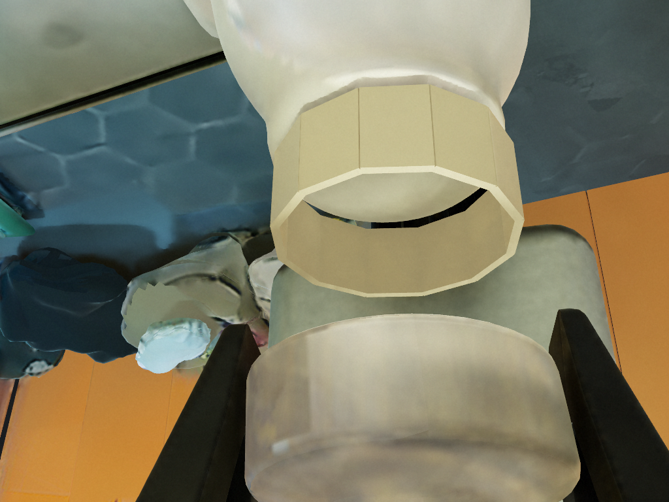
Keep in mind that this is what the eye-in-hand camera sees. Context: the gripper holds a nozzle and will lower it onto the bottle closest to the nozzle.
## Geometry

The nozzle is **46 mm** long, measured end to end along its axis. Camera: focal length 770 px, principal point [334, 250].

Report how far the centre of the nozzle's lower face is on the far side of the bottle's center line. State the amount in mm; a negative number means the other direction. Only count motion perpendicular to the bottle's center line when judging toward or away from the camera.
3
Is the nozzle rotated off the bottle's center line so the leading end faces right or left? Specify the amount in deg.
right, 0.7 degrees
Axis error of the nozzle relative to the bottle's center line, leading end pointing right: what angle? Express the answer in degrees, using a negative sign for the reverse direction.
0.7
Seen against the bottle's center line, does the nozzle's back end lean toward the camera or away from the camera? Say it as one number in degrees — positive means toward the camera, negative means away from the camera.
1.1
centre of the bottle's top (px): [396, 240]
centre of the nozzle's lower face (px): [399, 377]
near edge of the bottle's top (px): [393, 164]
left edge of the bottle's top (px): [272, 245]
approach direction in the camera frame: [0.01, -0.86, 0.51]
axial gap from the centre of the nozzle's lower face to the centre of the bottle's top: 21 mm
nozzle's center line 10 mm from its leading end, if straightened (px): [402, 445]
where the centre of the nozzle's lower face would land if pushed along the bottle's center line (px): [394, 249]
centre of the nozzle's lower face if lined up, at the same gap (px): [401, 370]
